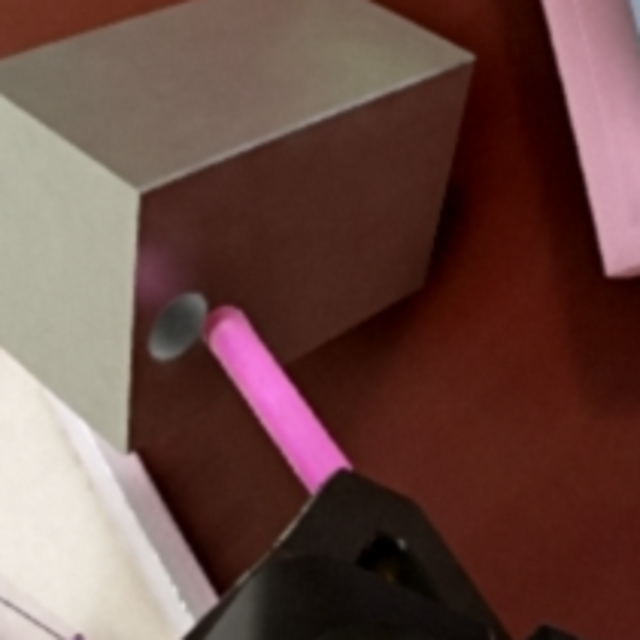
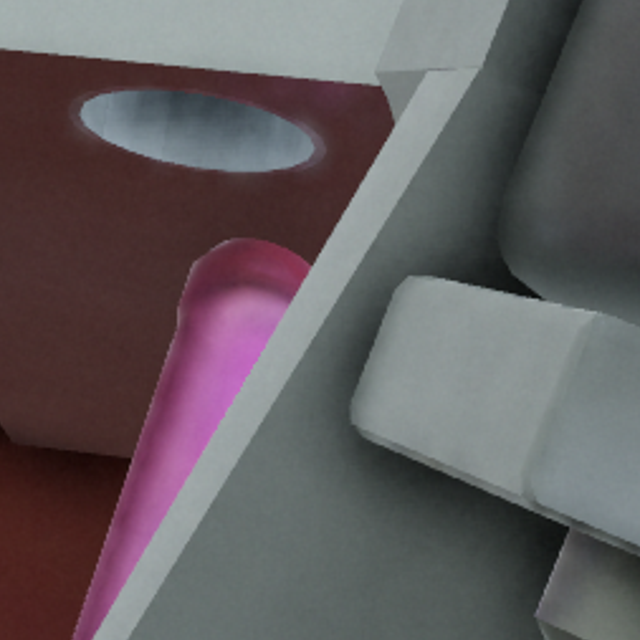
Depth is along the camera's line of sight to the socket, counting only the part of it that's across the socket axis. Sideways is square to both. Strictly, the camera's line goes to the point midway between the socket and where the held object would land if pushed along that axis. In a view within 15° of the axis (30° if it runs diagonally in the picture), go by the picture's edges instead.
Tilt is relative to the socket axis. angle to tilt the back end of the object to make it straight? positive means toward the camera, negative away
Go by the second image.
-13°
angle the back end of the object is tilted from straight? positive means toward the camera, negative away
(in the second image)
+13°
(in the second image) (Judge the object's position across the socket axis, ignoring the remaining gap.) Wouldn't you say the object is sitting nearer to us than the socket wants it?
No
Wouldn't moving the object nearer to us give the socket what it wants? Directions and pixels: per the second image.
Yes
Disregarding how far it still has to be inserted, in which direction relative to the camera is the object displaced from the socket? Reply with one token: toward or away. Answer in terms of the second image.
away
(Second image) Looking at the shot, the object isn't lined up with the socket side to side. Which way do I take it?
Left
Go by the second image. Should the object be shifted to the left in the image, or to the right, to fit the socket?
It should be shifted to the left.
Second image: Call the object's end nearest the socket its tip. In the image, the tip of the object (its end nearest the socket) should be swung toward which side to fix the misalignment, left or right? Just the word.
left
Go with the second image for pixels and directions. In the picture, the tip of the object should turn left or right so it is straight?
left
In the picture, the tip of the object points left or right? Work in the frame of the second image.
right
